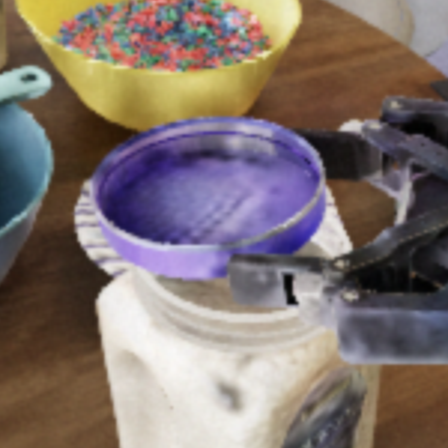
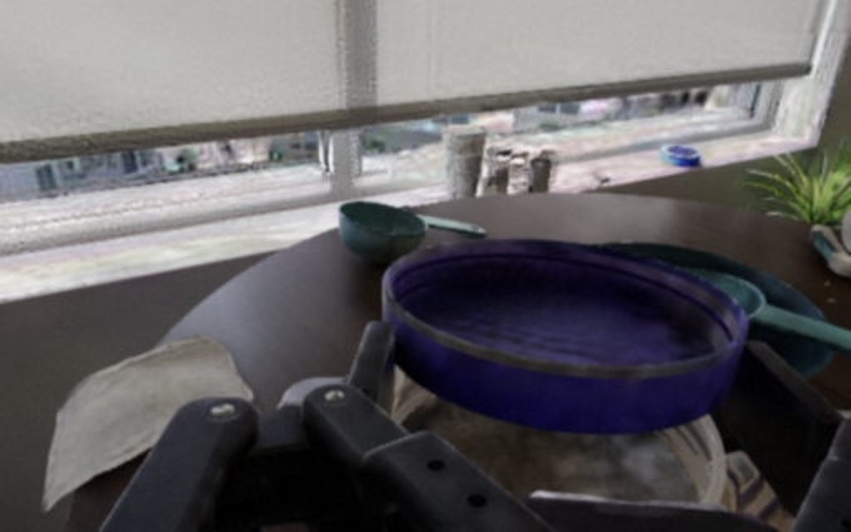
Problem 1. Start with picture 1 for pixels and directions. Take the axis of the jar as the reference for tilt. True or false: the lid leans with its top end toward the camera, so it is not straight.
False
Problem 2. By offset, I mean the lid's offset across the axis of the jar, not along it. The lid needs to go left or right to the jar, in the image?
Right
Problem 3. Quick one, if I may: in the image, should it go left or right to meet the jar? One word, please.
right
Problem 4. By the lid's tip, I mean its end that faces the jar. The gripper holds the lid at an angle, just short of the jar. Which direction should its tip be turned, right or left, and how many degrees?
Left, 8 degrees
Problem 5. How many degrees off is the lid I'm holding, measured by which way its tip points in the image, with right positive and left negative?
8°
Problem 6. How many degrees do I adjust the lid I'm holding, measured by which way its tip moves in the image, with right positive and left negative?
-8°
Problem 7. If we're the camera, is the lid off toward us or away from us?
away from us
